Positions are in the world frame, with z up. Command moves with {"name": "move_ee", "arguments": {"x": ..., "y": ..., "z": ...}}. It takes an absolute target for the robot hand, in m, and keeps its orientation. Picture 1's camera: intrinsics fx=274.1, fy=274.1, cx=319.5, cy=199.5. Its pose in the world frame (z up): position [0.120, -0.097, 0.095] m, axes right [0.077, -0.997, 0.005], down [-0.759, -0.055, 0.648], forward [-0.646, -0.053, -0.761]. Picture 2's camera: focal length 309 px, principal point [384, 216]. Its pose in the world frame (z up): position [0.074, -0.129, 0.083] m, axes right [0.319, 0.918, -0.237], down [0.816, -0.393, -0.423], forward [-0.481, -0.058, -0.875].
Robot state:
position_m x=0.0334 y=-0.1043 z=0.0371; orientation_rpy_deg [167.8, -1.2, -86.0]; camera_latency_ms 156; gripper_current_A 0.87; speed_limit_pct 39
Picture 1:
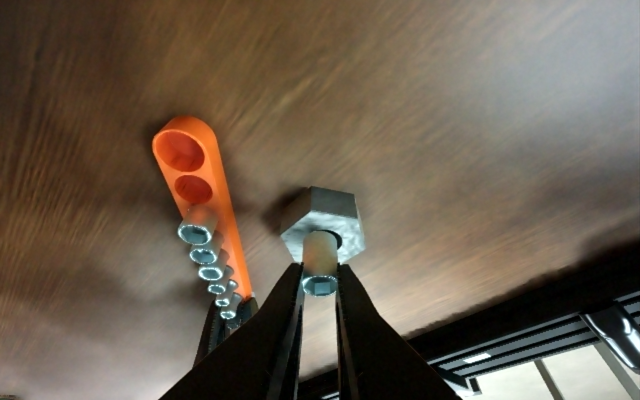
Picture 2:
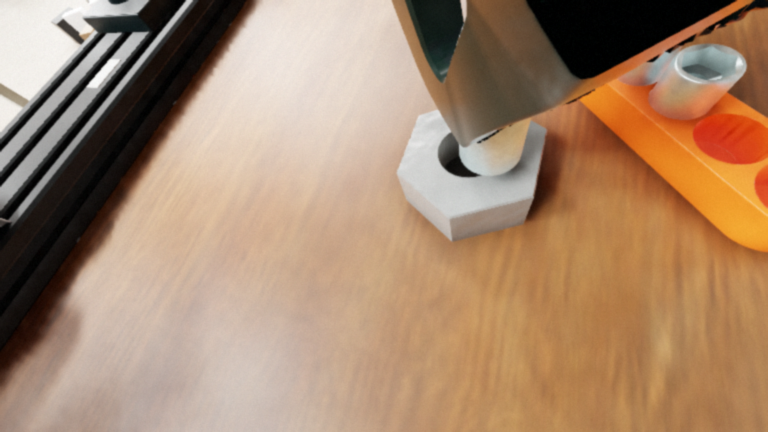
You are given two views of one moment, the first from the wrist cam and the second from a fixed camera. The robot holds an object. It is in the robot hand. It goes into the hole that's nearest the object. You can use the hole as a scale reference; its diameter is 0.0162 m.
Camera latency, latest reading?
156 ms
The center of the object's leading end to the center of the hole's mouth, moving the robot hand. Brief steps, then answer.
Now at x=0.0334 y=-0.1043 z=0.0371
Move by x=-0.0056 y=-0.0023 z=-0.0047
x: 0.0334 - 0.0056 = 0.0278
y: -0.1043 - 0.0023 = -0.1066
z: 0.0371 - 0.0047 = 0.0324
Final answer: {"name": "move_ee", "arguments": {"x": 0.0278, "y": -0.1066, "z": 0.0324}}
